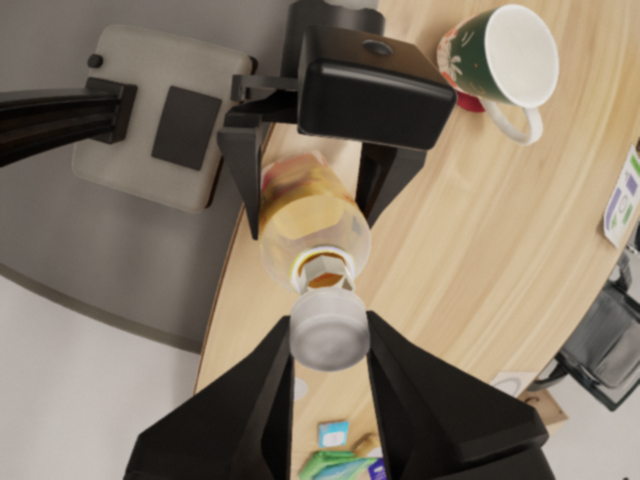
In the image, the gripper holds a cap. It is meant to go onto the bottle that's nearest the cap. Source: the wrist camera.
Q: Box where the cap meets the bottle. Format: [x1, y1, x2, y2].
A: [260, 240, 390, 370]
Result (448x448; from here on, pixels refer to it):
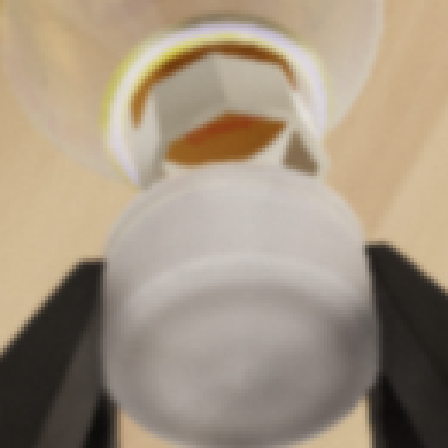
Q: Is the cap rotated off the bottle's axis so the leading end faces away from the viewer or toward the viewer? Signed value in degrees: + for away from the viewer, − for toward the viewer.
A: +1.5
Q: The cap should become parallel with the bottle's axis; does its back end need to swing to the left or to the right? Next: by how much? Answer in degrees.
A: Right, 6.6 degrees
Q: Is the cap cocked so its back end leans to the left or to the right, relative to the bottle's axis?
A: Left
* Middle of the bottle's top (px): x=236, y=182
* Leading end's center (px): x=235, y=270
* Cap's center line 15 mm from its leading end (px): x=241, y=364
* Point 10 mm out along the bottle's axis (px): x=250, y=230
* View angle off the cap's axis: 40.0 degrees
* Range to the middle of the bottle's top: 13.2 cm
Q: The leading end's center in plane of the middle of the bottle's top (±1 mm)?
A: No
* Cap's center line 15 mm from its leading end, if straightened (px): x=259, y=363
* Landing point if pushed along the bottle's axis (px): x=214, y=185
